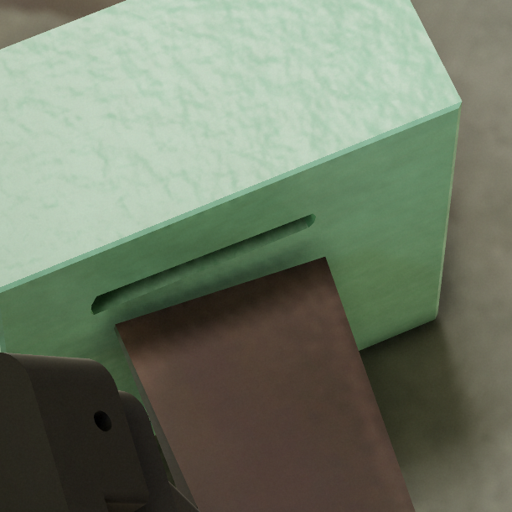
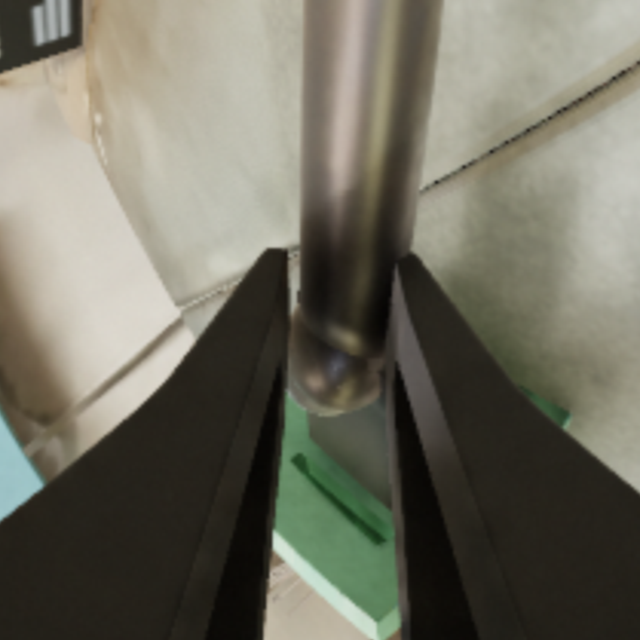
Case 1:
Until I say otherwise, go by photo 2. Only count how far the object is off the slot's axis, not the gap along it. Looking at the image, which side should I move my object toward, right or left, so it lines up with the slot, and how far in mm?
Left, 4.3 mm
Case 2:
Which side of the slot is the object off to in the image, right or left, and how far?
Right, 4.3 mm
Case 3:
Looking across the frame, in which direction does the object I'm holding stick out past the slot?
To the right.
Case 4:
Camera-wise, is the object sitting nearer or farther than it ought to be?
farther
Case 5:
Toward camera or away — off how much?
4.6 mm away from the camera.
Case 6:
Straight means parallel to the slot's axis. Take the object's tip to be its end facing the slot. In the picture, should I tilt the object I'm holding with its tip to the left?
No
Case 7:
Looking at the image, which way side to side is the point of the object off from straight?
Left
